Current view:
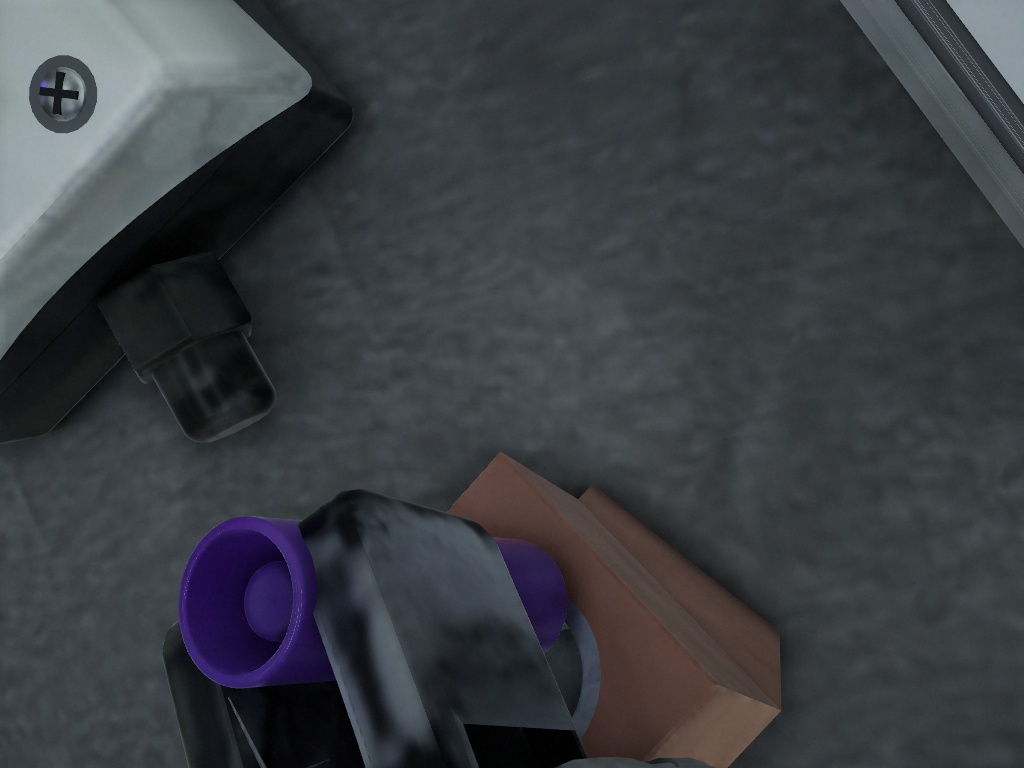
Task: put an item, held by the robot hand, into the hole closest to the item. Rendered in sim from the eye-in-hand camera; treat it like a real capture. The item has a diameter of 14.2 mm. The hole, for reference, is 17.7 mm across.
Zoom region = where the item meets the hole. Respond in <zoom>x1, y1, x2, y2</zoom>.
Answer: <zoom>210, 308, 670, 768</zoom>
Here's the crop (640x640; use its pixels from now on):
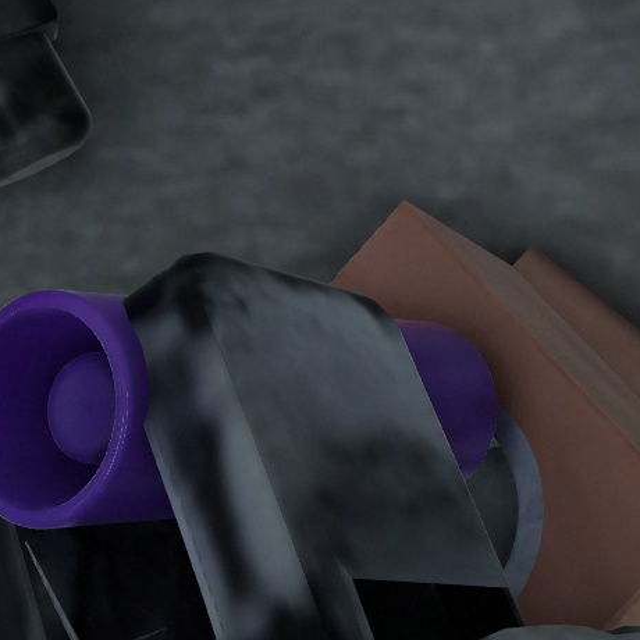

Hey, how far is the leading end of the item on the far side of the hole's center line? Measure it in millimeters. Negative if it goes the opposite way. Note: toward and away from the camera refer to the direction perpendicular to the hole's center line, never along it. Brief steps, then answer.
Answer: Leading end at (421, 408), hole at (420, 514)
Gap along the axis ≈ 2.3 mm
Pushed straight in, it lands at (435, 413)
Its miss has a component of 18.1 px away from the camera
Scale that way ≈ 10.48 px/mm
Offset = 18.1 / 10.48 = 1.7 mm
=> +1.7

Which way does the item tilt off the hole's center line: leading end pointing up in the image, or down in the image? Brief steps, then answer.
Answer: Leading end at (421, 408)
30 mm back along its center line: (194, 408)
If it were straight, that would be at (207, 321)
The difference has a component of 86.3 px down in the image
At about 15.3 px/mm, that's 86.3 / 15.3 = 5.6 mm
Its rear end leans asin(5.6 / 30) = 11° that way, so its leading end points up in the image
=> up

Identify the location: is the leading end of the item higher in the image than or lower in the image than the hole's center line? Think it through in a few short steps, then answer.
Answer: Leading end at (421, 408), hole at (420, 514)
Gap along the axis ≈ 2.3 mm
Pushed straight in, it lands at (435, 413)
Its miss has a component of 99.8 px up in the image
Scale that way ≈ 12.36 px/mm
Offset = 99.8 / 12.36 = 8.1 mm
=> higher

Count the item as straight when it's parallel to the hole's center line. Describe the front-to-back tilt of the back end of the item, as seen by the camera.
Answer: Leaning toward the camera

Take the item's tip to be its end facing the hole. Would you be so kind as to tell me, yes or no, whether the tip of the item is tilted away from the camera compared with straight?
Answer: Yes
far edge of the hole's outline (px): (336, 483)
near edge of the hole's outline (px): (512, 548)
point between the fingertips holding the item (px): (168, 383)
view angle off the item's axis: 30 deg
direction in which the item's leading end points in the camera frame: [0.50, 0.16, 0.85]
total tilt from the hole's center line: 11 deg
